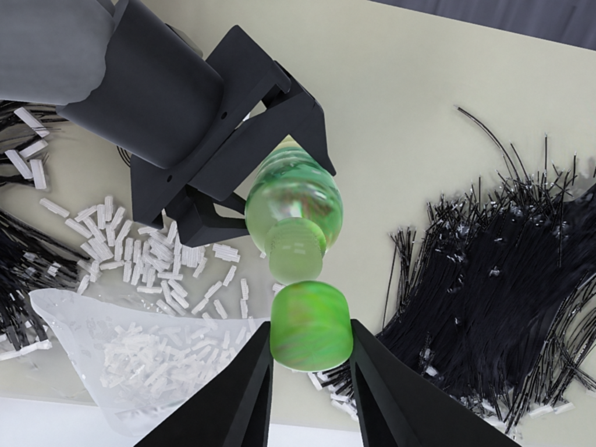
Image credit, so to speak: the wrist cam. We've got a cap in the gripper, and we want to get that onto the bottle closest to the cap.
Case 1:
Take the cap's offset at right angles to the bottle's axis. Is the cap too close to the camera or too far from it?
Too far

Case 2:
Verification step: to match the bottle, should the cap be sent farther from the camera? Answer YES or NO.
NO

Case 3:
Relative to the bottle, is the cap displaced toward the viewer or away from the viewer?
Away from the viewer

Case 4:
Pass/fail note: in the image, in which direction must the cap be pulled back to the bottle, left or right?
Left

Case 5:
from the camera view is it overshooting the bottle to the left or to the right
to the right

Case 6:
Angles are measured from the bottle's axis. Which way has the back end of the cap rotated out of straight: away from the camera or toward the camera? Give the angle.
Away from the camera, 11°

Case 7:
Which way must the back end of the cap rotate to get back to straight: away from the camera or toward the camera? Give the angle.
Toward the camera, 11°

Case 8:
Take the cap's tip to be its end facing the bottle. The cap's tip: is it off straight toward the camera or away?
Toward, by 11°.
